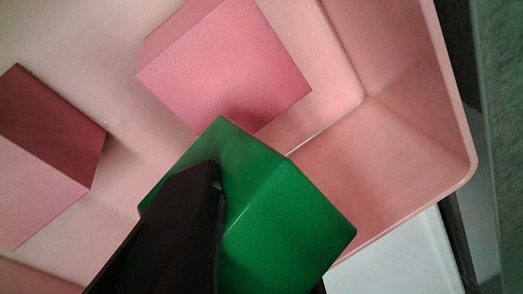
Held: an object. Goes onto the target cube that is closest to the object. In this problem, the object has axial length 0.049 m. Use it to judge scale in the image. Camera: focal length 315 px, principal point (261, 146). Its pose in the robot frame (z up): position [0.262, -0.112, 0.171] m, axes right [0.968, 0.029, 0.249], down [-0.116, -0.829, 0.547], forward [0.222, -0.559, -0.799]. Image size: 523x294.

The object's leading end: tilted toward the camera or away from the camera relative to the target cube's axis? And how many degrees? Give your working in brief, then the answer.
If it were straight, the object would be seen about 42° from end-on
It's seen about 36° from end-on
Its tail end leans 42 - 36 = 6° toward the camera, so its leading end points away from the camera
Answer: Away, 6°
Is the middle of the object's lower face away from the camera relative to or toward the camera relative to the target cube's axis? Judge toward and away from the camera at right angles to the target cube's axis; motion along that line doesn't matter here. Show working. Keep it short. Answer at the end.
Leading end at (218, 188), target cube at (231, 84)
Gap along the axis ≈ 33.1 mm
Pushed straight on, it lands at (209, 146)
Its miss has a component of 53.5 px away from the camera
Scale that way ≈ 1.8 px/mm
Offset = 53.5 / 1.8 = 29.7 mm
Answer: Away
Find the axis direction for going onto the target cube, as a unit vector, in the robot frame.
[0.00, 0.00, -1.00]
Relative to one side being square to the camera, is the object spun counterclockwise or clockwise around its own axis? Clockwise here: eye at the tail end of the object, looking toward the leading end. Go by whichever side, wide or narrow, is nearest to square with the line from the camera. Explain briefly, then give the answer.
Across its leading end, its midline runs from (180, 232) to (255, 146)
Square to the camera, that would run from (173, 227) to (260, 152)
So it's rolled about 10° counterclockwise
Answer: Counterclockwise
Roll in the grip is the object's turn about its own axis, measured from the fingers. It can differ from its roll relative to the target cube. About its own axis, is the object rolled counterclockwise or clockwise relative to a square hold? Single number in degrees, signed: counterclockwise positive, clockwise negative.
1
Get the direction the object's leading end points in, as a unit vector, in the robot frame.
[-0.26, -0.17, -0.95]
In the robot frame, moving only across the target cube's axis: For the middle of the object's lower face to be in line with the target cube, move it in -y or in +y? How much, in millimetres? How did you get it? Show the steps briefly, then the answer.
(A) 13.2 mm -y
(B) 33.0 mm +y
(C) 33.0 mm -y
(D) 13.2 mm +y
Move right ≈ 18.7 mm, along [0.98, 0.21, 0.00]
Move away from the camera ≈ -29.7 mm, along [0.21, -0.98, 0.00]
y: 18.7 × 0.21 + -29.7 × -0.98 = 33.0 mm
Answer: B
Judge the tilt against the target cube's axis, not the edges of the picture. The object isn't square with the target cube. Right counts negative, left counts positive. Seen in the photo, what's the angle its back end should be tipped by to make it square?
17°
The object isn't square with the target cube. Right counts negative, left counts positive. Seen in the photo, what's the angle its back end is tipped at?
-17°
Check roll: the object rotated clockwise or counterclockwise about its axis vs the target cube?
Counterclockwise
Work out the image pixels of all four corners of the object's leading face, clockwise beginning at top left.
(219, 111), (284, 175), (217, 253), (133, 206)
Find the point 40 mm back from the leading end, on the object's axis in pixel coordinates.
(265, 244)
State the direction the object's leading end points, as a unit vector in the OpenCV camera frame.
[-0.50, -0.35, 0.80]
